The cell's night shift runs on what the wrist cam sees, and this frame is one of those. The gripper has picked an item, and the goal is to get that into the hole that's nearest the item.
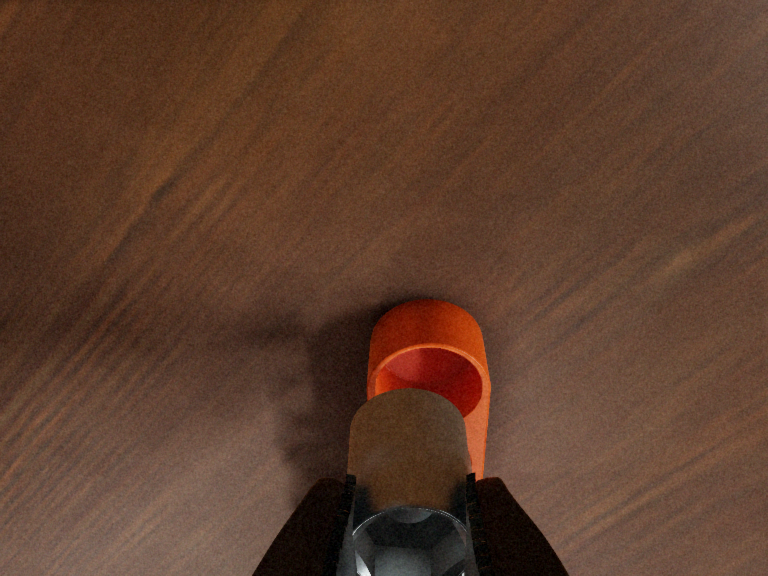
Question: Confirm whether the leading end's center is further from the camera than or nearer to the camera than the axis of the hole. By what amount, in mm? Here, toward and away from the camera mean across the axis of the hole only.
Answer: Nearer, 3.0 mm
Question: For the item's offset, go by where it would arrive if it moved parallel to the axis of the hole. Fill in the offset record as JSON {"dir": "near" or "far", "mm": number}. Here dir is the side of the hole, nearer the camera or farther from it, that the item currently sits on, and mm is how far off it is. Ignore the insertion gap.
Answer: {"dir": "near", "mm": 3.0}
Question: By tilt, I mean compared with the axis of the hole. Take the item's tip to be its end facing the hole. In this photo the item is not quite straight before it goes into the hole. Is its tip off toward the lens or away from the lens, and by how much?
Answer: Away from the lens, 3°
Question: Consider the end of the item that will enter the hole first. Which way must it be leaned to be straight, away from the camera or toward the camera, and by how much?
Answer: Toward the camera, 3°
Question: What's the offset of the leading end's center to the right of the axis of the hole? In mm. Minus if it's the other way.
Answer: -3.1
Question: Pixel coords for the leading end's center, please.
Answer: (407, 430)
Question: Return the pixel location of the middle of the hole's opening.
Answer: (428, 389)
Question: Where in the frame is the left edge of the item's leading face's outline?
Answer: (350, 432)
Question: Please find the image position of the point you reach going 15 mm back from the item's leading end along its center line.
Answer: (410, 514)
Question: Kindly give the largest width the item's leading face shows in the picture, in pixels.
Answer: 115 px
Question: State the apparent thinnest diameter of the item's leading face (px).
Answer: 86 px
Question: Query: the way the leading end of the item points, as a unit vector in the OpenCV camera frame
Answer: [0.00, -0.54, 0.84]
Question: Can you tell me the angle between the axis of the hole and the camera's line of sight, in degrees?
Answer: 42°
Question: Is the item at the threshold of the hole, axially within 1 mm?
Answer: No
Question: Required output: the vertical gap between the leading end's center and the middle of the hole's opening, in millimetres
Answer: 11.5 mm
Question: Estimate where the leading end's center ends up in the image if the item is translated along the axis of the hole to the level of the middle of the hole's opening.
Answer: (407, 374)
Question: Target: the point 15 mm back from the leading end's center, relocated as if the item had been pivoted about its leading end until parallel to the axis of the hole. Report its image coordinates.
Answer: (409, 518)
